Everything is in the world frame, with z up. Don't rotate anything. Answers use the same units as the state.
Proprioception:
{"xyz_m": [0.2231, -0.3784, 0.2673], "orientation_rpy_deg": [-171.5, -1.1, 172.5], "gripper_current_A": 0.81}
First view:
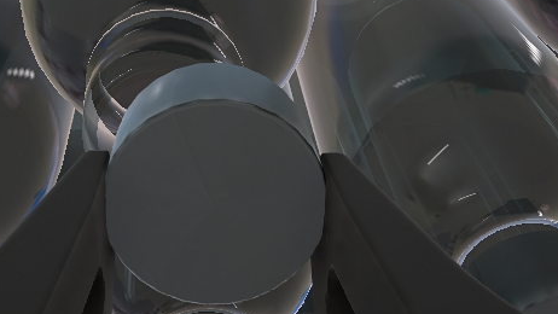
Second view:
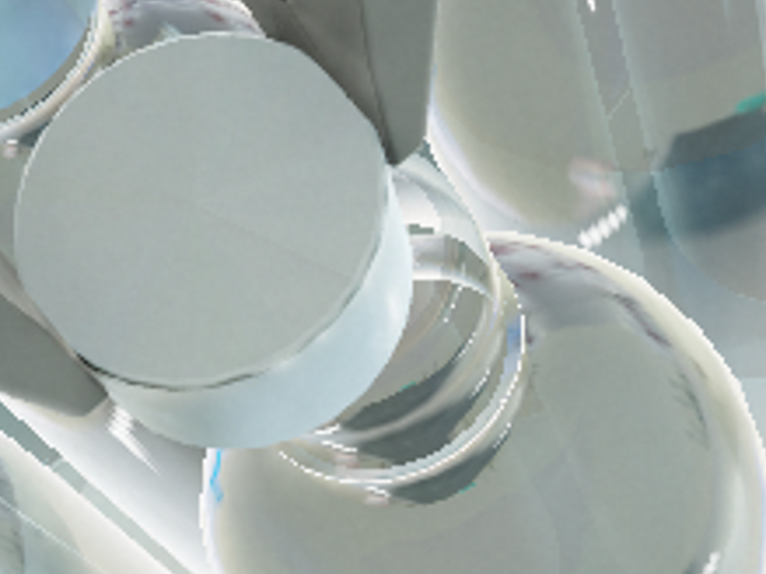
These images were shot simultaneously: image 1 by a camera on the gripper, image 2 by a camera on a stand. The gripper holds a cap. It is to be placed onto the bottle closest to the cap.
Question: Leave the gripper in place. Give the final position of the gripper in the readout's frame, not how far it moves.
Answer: [0.2231, -0.3784, 0.2673]

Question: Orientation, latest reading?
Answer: [-171.5, -1.1, 172.5]

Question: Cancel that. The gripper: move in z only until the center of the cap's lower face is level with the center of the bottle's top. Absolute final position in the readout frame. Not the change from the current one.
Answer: [0.2231, -0.3784, 0.2613]
